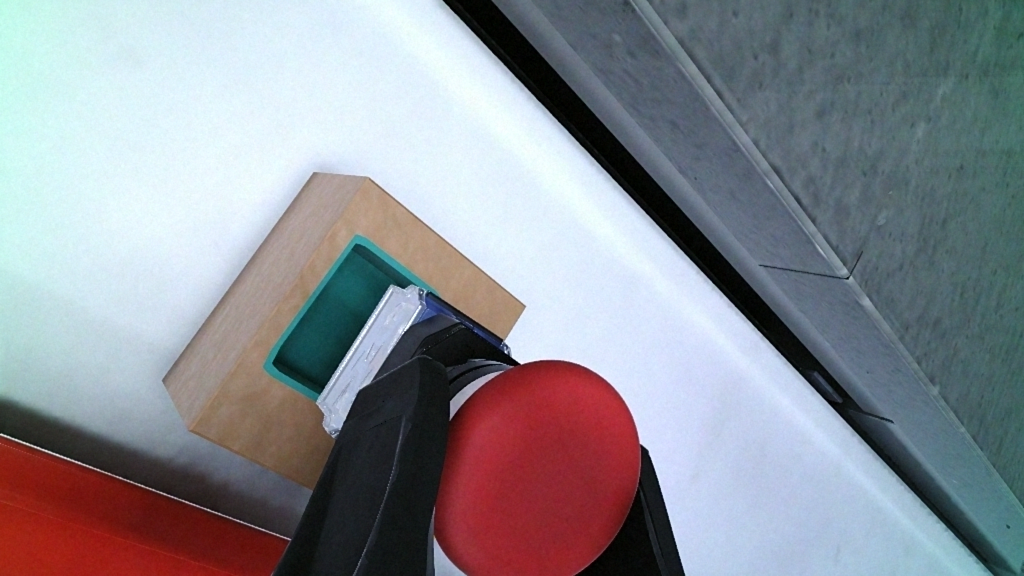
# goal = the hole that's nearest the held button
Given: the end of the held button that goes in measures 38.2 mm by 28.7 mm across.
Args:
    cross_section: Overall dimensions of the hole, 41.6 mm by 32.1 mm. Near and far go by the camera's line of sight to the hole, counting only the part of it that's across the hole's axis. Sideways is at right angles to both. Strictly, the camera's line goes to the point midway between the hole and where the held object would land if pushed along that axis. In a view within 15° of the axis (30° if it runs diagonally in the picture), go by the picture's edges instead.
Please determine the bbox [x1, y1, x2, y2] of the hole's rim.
[267, 239, 436, 417]

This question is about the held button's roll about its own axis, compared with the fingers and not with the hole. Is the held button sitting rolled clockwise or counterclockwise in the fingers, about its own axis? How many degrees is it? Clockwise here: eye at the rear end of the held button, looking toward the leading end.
6° clockwise

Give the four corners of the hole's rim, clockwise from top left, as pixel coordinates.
(356, 239), (436, 299), (359, 417), (267, 365)

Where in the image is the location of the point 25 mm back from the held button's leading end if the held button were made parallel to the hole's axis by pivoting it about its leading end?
(448, 399)

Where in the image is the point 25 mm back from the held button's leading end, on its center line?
(437, 398)

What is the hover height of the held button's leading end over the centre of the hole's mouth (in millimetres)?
34

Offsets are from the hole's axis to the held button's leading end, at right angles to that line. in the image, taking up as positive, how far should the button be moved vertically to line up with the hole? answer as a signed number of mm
+3 mm

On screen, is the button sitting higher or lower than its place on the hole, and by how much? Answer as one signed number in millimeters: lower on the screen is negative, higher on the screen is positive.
-3 mm

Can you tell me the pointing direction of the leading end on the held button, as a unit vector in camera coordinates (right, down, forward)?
[-0.46, -0.15, 0.88]

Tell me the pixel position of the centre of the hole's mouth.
(357, 330)

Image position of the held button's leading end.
(400, 369)

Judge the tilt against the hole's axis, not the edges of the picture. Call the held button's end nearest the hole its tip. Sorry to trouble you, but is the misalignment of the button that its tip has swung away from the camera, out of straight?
Yes

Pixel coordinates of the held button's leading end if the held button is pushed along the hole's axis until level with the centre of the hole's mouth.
(351, 339)

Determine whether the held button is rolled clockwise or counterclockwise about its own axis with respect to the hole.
Counterclockwise
